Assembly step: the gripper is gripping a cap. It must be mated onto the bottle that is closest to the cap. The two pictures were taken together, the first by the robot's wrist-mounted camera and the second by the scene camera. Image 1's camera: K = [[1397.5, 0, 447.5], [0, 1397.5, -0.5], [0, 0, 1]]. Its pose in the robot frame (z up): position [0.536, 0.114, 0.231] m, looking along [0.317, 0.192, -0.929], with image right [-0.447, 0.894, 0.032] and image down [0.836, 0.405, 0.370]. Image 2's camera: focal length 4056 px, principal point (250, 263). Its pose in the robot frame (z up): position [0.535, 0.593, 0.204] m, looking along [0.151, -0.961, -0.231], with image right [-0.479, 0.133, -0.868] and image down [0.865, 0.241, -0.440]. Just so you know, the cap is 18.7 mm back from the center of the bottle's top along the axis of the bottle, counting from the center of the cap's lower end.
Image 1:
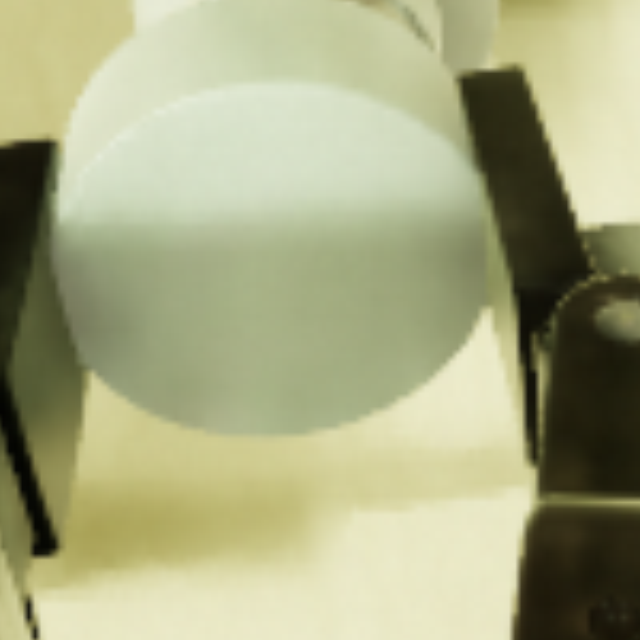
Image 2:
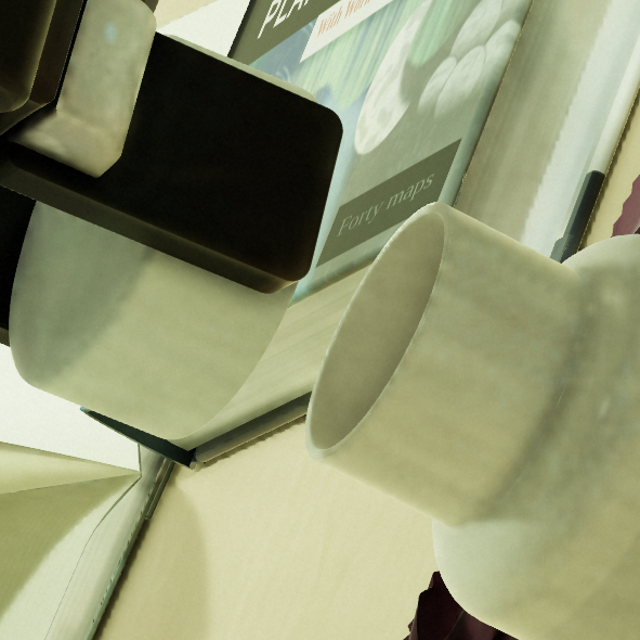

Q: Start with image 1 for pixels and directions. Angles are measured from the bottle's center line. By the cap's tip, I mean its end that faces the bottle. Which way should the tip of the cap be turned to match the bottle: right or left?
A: Right

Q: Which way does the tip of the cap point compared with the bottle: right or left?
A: Left

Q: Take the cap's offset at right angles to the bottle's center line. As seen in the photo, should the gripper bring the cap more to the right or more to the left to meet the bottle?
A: It should bring it more to the right.

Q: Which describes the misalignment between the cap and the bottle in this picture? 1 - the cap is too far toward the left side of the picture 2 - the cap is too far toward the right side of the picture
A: 1

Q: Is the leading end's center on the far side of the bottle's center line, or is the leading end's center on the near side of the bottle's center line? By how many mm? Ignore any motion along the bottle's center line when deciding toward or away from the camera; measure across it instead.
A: Far side, 0.4 mm

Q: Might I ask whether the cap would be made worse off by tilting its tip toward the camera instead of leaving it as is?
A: Yes

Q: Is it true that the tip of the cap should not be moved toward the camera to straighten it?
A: Yes
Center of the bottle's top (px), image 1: (304, 93)
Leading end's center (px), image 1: (273, 168)
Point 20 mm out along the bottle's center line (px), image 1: (292, 173)
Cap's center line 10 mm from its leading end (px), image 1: (276, 224)
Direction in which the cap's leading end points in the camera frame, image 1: [-0.14, -0.47, 0.87]
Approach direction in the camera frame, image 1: [-0.03, -0.37, 0.93]
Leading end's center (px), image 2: (231, 263)
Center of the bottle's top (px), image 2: (375, 329)
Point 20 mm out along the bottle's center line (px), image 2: (228, 254)
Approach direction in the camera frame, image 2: [0.87, 0.44, 0.23]
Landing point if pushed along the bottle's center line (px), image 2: (368, 332)
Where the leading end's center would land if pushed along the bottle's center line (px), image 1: (286, 93)

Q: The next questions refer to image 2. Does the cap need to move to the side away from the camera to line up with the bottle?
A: No

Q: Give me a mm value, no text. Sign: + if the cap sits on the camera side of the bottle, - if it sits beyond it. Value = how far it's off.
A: -2.0
